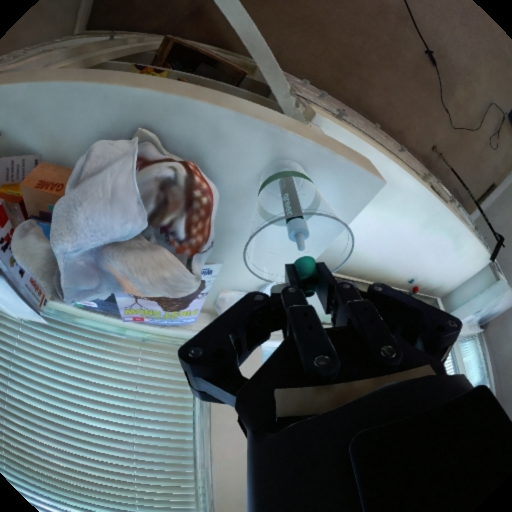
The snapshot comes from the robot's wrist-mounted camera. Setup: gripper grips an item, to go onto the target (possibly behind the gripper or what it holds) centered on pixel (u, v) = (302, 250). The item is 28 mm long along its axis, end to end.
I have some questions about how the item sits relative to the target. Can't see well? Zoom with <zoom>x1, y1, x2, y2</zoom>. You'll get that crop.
<zoom>250, 210, 350, 310</zoom>
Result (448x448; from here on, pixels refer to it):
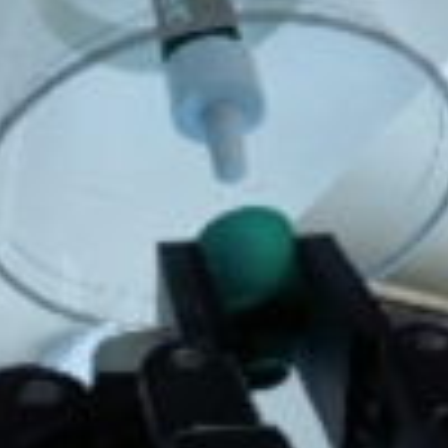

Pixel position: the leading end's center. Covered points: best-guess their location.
[243, 238]

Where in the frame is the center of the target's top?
[233, 180]

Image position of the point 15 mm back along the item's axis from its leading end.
[252, 310]

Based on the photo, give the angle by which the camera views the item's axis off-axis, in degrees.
50

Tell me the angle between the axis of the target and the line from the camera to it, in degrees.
53

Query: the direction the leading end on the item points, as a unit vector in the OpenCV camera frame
[0.03, -0.74, 0.67]

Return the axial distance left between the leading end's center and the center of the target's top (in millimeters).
13.0

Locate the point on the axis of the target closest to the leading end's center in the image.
[245, 239]

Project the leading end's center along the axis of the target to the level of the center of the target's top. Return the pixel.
[230, 179]

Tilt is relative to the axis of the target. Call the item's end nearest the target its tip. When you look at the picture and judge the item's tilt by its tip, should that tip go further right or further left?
The tip should go further left.

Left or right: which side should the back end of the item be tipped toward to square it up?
Right

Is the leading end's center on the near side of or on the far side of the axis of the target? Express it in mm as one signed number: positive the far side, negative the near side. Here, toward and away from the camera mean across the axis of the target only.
-0.5
